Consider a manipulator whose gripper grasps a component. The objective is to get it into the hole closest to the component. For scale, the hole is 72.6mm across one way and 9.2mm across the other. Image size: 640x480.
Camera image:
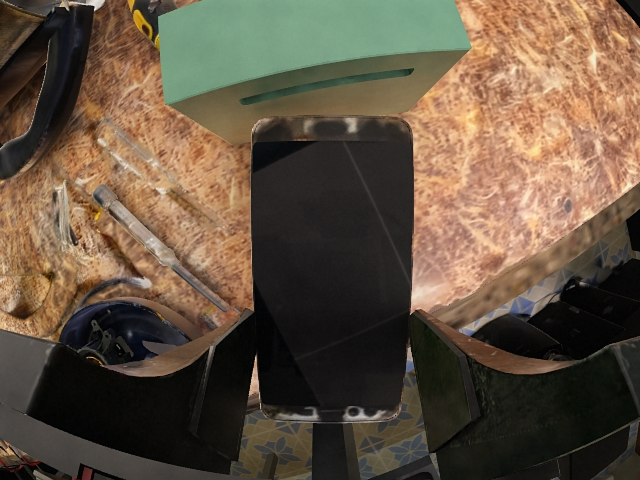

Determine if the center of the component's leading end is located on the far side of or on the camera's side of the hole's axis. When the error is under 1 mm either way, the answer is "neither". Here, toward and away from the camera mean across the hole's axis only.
Far side
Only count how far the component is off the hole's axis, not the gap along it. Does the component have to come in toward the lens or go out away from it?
in
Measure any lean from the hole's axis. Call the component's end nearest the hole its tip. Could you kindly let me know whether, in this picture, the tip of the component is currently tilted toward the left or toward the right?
The tip is tilted toward the right.
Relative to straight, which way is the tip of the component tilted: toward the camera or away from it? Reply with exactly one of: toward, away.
away
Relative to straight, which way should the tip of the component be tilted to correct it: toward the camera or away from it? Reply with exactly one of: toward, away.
toward
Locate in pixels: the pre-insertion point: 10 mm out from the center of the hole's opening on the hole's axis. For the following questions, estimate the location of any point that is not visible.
(333, 106)
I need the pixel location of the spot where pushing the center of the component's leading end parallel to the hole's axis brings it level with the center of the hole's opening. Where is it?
(327, 95)
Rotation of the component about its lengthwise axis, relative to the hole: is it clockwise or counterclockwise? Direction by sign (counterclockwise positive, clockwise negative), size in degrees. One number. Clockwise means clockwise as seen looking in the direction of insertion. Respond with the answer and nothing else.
1
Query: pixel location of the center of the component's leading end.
(332, 116)
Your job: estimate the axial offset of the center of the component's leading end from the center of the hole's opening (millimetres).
10.5 mm
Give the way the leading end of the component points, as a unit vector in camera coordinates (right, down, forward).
[0.00, -1.00, -0.09]
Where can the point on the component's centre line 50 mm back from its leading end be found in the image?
(332, 229)
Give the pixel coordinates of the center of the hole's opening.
(327, 83)
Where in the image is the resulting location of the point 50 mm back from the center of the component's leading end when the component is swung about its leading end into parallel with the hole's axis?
(355, 226)
